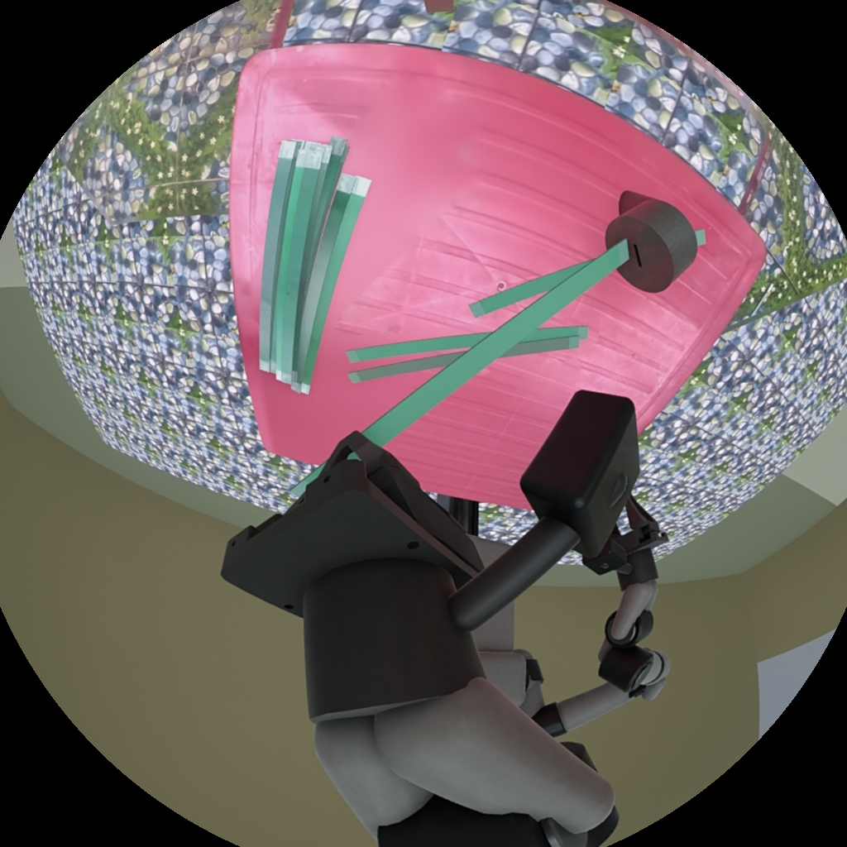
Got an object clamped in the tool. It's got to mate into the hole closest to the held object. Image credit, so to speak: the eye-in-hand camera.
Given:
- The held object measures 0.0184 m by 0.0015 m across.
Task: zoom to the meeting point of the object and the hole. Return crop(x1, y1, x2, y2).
crop(570, 200, 670, 300)
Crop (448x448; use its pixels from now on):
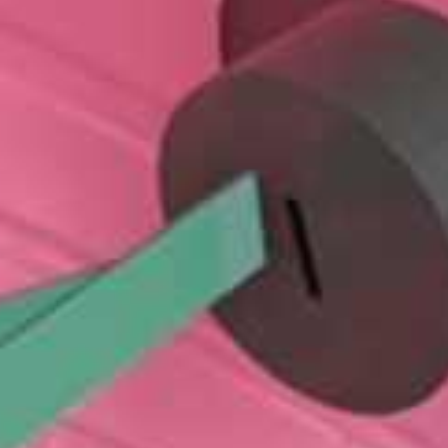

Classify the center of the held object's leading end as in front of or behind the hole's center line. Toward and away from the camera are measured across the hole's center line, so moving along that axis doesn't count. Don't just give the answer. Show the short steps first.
Leading end at (255, 217), hole at (304, 249)
Gap along the axis ≈ 8.4 mm
Pushed straight in, it lands at (279, 200)
Its miss has a component of 9.6 px toward the viewer
Scale that way ≈ 3.69 px/mm
Offset = 9.6 / 3.69 = 2.6 mm
Final answer: in front

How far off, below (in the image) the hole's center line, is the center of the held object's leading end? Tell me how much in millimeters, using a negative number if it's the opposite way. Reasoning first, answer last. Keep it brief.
Leading end at (255, 217), hole at (304, 249)
Gap along the axis ≈ 8.4 mm
Pushed straight in, it lands at (279, 200)
Its miss has a component of 53.4 px toward the top of the picture
Scale that way ≈ 5.68 px/mm
Offset = 53.4 / 5.68 = 9.4 mm
Final answer: -9.4

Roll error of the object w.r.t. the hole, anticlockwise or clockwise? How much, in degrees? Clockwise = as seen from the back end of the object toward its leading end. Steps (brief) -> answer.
Across its leading end, its midline runs from (249, 172) to (261, 262)
Matched to the hole, that would run from (242, 171) to (267, 263)
So it's rolled about 9° clockwise
Final answer: clockwise, 9°

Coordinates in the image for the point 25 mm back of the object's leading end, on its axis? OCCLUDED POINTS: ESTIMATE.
(180, 272)

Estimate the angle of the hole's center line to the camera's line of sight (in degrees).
43°

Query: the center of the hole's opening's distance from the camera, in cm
28.5 cm

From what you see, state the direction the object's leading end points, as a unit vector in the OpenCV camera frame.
[0.79, -0.61, -0.01]

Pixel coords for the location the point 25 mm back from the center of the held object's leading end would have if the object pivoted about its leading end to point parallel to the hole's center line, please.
(178, 273)
